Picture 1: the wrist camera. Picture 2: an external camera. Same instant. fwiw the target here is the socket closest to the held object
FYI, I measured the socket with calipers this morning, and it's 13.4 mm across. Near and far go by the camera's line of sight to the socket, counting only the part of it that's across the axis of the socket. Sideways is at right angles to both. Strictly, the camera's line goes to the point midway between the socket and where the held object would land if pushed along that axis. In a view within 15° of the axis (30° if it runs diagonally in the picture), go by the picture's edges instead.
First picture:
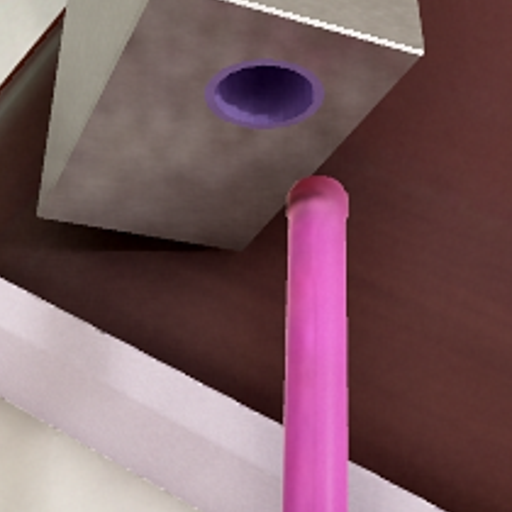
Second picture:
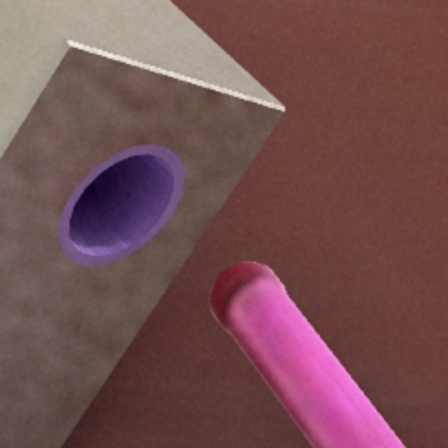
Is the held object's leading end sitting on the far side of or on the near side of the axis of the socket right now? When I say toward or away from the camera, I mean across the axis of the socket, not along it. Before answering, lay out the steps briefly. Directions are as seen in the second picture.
The second picture: leading end at [234, 281], socket at [122, 205]
The first picture: leading end at [317, 185], socket at [264, 95]
Let g be the gap along the axis, d the offset away from the second picture's camera, and s the offset to the right in the second picture
s ≈ 3.3 mm
In the second picture it looks 13.9 mm out along the axis: 0.8 g + 0.6 d - 0.01 s = 13.9
In the first picture it looks 6.6 mm across the axis (right is positive): 0.69 d + 0.72 s = 6.6
Solving: g = 12.8 mm, d = 6.1 mm
Final answer: far side

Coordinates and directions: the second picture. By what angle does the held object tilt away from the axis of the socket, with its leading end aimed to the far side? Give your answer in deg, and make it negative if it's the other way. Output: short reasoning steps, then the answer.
Leading end at [234, 281]
20 mm back along its center line: [338, 421]
If it were straight, that would be at [351, 406]
The difference has a component of 2.7 px to the far side
At about 4.8 px/mm, that's 2.7 / 4.8 = 0.6 mm
Its tail end leans asin(0.6 / 20) = 2° that way, so its leading end points to the near side
Final answer: -2

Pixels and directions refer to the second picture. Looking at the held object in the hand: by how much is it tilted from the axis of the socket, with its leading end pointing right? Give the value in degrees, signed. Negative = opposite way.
5
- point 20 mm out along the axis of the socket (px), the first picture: [266, 229]
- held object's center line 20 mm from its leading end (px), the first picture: [316, 339]
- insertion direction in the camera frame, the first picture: [-0.05, -0.82, 0.56]
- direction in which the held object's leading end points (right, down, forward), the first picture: [0.00, -0.87, 0.49]
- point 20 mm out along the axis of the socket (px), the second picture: [229, 322]
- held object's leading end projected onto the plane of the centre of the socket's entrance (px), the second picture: [166, 210]
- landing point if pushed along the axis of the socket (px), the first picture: [313, 104]

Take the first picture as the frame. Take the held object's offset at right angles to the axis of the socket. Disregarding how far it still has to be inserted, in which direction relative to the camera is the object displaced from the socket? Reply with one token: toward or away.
away
